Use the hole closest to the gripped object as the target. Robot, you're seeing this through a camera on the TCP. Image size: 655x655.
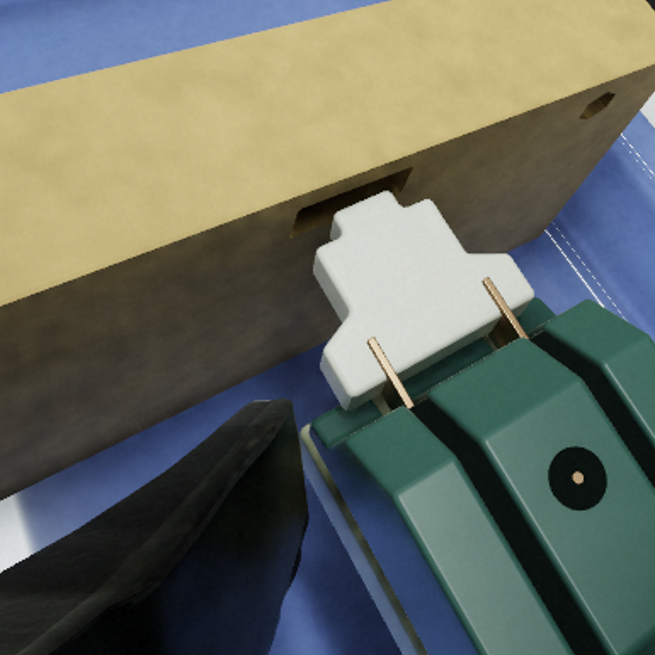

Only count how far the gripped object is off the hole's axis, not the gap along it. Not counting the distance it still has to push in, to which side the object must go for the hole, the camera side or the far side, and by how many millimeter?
To the far side, 3 mm.
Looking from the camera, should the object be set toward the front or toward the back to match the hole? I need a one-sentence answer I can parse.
It should be set toward the back.
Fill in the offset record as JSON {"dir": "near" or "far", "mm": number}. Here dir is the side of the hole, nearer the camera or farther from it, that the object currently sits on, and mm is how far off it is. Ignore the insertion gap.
{"dir": "near", "mm": 3}
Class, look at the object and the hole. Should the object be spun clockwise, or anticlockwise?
clockwise
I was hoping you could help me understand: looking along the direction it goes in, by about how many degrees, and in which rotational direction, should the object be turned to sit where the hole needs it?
7° clockwise
